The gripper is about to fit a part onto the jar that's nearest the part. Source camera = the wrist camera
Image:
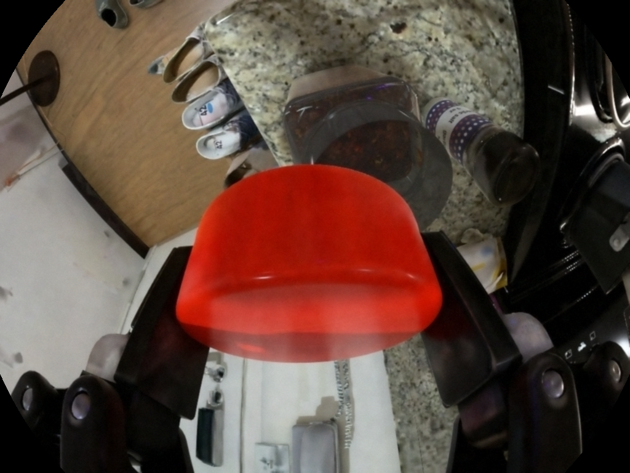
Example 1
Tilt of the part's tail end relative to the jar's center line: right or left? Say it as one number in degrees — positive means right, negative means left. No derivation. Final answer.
-2
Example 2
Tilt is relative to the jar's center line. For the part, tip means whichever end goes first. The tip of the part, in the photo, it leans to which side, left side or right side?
right
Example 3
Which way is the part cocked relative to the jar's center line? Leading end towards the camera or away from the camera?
Towards
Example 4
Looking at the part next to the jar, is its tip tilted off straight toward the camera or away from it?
Its tip is tilted off toward the camera.
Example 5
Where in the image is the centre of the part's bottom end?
[308, 257]
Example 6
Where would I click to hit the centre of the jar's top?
[384, 196]
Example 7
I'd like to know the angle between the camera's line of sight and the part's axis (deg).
55
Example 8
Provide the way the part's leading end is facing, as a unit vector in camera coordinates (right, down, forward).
[-0.05, -0.76, 0.65]
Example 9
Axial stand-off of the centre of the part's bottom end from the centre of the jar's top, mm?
19.8 mm
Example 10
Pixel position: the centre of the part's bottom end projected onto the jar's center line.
[404, 240]
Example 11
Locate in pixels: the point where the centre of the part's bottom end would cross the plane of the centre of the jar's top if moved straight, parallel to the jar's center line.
[306, 209]
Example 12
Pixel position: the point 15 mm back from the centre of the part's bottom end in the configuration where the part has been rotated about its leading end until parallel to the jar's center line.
[310, 309]
